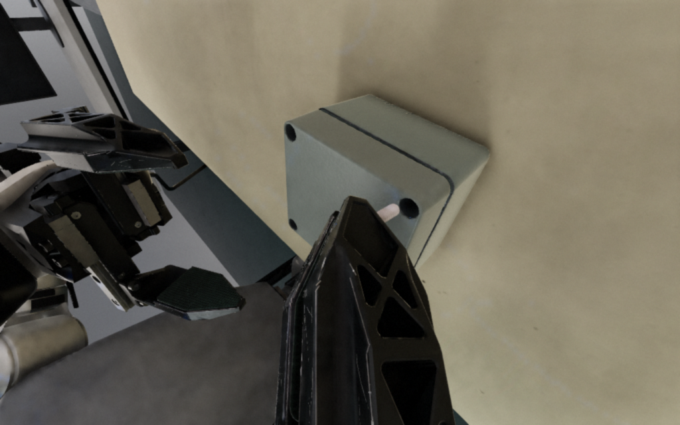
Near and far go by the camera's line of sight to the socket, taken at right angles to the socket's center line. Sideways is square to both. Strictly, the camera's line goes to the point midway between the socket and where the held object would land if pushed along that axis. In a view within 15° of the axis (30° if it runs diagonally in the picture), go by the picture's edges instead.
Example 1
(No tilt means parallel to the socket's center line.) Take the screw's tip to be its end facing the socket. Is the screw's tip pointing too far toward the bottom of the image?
Yes
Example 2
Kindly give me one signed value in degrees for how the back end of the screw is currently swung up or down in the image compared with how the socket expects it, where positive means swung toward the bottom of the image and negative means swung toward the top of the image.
-5°
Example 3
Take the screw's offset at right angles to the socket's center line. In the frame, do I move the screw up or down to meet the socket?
down
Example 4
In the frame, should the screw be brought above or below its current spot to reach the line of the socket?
Below
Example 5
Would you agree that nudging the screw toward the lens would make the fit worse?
Yes
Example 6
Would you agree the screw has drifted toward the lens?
Yes
